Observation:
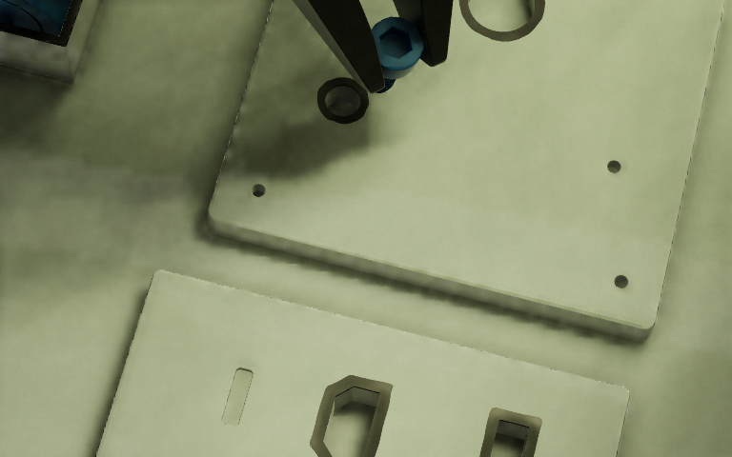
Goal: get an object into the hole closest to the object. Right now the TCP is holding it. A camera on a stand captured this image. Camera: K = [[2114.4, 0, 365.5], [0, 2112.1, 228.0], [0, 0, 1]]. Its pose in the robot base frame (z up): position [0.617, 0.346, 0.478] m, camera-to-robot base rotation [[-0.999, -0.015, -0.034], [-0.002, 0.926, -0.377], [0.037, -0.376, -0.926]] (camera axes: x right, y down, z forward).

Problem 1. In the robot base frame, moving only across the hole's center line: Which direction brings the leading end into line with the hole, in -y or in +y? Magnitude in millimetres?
+y, 0.4 mm
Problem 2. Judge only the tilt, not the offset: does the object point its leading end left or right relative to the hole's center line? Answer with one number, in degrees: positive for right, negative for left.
-7
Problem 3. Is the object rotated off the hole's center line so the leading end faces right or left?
left
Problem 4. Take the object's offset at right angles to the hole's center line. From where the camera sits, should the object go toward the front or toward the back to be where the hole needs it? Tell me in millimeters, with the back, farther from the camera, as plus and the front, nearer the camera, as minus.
-1.0 mm
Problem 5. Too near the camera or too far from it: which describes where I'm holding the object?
Too far from it.
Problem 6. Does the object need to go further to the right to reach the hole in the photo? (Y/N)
N
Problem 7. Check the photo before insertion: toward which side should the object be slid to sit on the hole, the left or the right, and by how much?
The left, 8.0 mm
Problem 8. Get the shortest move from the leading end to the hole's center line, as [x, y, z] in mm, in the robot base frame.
[8.1, 0.4, 0.0]
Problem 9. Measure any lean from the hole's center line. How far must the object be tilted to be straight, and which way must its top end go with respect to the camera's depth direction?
9 degrees, top end away from the camera
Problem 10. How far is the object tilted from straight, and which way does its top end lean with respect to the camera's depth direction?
9 degrees, top end toward the camera
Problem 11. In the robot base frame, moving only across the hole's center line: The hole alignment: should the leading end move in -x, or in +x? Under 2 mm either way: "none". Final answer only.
+x
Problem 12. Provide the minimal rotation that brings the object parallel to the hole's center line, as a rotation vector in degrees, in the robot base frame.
[10, 6, 0]
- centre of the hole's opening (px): (342, 100)
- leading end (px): (377, 77)
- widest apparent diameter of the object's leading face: 34 px
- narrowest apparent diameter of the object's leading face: 32 px
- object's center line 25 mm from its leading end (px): (393, 47)
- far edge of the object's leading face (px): (379, 61)
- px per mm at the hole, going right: 4.0
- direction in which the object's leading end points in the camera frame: [-0.14, 0.21, 0.97]
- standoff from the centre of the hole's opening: 12.3 mm
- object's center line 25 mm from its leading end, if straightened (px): (382, 29)
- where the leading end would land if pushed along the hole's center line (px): (375, 99)
